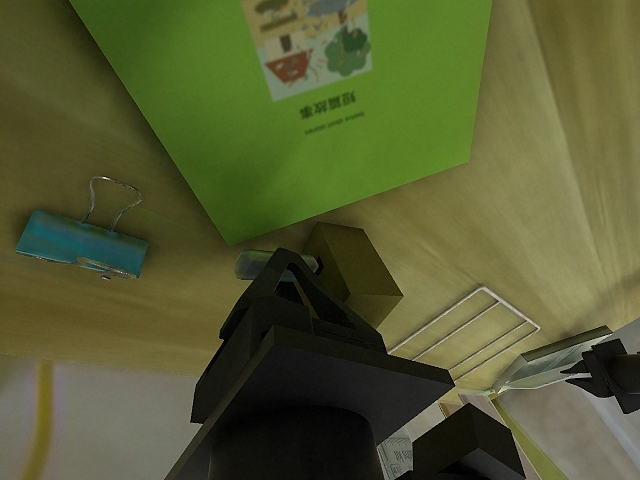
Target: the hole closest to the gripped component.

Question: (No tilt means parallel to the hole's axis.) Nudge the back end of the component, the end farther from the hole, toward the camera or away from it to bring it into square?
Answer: Away from it
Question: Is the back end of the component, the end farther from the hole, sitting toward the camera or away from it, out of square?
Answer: Toward the camera
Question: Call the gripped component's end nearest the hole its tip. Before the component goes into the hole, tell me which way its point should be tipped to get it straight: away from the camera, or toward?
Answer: Toward
